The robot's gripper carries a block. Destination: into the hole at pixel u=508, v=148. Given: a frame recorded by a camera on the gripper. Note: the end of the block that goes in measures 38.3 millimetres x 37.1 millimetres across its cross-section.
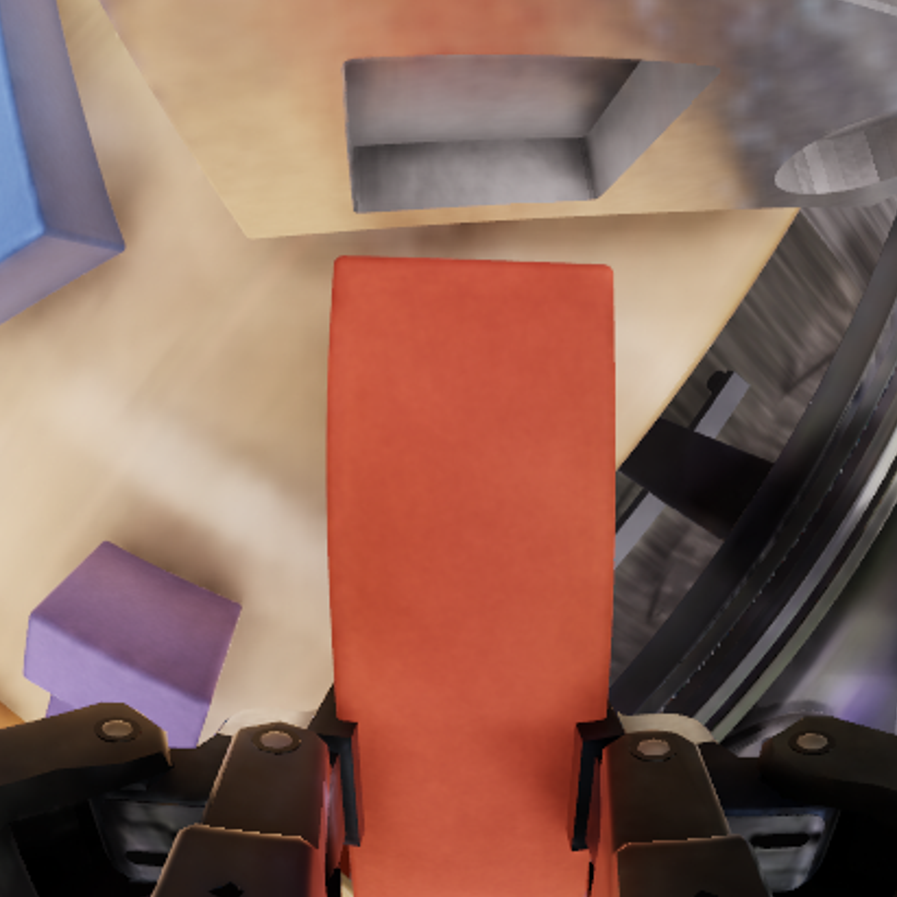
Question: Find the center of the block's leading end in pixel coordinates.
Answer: [471, 285]
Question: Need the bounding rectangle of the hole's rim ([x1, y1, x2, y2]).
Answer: [338, 59, 727, 214]
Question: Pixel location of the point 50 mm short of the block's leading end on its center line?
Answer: [465, 596]
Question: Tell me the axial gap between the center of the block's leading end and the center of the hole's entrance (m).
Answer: 0.011 m
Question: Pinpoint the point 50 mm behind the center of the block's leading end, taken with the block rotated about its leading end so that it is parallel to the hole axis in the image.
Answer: [510, 594]
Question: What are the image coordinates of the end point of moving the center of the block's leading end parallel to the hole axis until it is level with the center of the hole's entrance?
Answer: [464, 222]
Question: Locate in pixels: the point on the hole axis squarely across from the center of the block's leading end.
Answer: [520, 232]
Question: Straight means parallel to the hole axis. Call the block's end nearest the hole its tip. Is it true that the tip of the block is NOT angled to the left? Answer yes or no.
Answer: yes
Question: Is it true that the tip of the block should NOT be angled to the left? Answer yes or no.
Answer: no
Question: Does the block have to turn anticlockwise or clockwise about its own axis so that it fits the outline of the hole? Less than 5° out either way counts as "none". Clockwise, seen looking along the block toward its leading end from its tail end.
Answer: Clockwise
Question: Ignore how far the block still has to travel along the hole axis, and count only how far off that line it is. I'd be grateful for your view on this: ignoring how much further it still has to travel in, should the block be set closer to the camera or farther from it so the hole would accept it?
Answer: closer
